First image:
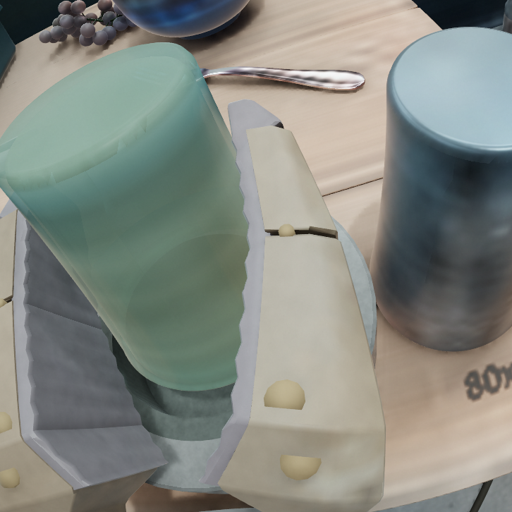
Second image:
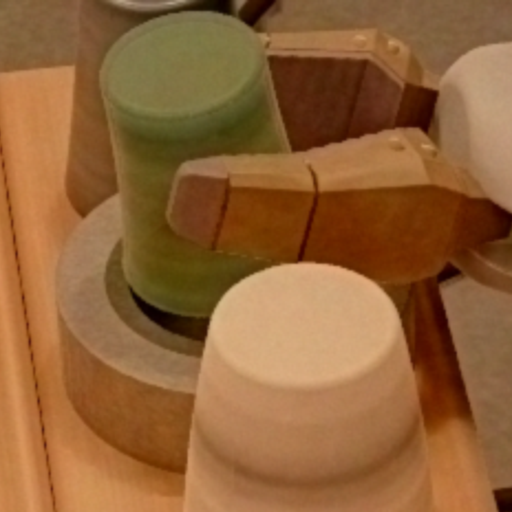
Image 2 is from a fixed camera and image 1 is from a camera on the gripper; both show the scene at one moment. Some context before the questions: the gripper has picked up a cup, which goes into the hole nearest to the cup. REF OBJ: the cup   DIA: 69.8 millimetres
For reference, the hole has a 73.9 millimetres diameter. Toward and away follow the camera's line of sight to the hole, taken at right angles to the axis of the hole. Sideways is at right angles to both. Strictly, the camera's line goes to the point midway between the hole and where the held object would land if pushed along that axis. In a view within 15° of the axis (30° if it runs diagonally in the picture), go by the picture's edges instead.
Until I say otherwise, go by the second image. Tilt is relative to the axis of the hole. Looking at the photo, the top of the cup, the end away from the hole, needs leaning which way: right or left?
right
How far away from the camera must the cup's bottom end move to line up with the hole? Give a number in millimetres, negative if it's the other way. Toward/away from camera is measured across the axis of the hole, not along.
-5.1
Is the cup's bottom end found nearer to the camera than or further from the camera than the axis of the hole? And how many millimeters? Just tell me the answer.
Further, 5.1 mm
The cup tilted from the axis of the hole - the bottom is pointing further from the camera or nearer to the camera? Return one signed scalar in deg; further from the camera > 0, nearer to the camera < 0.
1
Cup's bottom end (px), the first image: (208, 300)
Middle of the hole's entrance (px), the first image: (200, 318)
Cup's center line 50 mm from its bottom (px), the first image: (146, 201)
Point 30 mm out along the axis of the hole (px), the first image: (166, 280)
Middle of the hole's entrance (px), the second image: (234, 273)
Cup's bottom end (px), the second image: (222, 250)
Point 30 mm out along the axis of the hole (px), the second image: (232, 207)
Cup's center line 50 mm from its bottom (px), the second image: (198, 140)
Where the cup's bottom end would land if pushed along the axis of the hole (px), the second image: (223, 264)
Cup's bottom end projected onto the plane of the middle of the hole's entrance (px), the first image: (214, 307)
